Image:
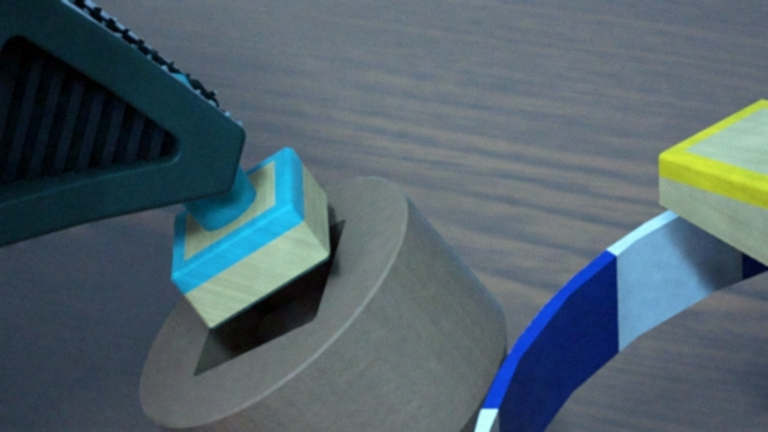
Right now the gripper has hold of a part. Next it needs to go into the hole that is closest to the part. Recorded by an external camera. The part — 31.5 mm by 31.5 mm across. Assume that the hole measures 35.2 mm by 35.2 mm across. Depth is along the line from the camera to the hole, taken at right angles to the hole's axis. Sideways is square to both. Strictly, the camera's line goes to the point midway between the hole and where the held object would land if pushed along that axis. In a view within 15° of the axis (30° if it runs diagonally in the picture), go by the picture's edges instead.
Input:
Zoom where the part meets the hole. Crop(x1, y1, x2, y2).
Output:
crop(110, 90, 450, 430)
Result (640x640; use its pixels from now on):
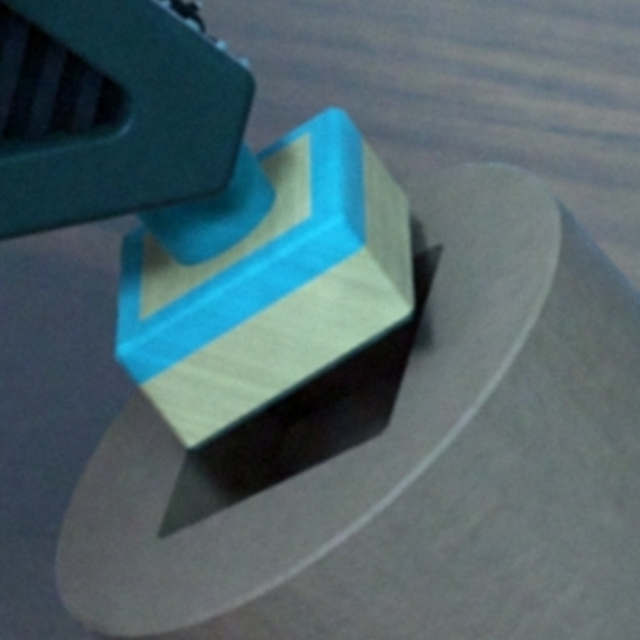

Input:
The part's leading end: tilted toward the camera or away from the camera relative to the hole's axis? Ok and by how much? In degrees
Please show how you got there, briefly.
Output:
Leading end at [302, 327]
10 mm back along its center line: [254, 263]
If it were straight, that would be at [249, 268]
The difference has a component of 1.2 px away from the camera
At about 3.35 px/mm, that's 1.2 / 3.35 = 0.4 mm
Its rear end leans asin(0.4 / 10) = 2° that way, so its leading end points toward the camera
=> 2 degrees toward

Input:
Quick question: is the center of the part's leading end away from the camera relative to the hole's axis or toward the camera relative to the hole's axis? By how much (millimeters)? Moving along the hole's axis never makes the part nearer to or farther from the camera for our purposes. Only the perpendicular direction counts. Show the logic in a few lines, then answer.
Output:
Leading end at [302, 327], hole at [301, 390]
Gap along the axis ≈ 8.2 mm
Pushed straight in, it lands at [346, 375]
Its miss has a component of 19.1 px toward the camera
Scale that way ≈ 3.5 px/mm
Offset = 19.1 / 3.5 = 5.5 mm
=> 5.5 mm toward

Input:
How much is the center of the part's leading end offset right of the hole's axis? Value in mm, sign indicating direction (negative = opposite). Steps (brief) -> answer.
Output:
Leading end at [302, 327], hole at [301, 390]
Gap along the axis ≈ 8.2 mm
Pushed straight in, it lands at [346, 375]
Its miss has a component of 43.7 px right
Scale that way ≈ 8.56 px/mm
Offset = 43.7 / 8.56 = 5.1 mm
=> 5.1

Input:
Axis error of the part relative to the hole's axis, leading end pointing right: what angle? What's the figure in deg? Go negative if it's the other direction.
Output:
-5

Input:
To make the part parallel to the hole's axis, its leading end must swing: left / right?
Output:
right

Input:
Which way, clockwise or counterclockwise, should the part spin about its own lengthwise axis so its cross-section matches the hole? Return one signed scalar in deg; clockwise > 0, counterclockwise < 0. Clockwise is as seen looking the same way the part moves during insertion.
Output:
18

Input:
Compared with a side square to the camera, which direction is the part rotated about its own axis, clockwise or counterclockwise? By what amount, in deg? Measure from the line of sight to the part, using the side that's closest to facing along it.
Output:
15 degrees clockwise
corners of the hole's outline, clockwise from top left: [221, 351], [445, 240], [386, 432], [154, 542]
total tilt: 5 degrees
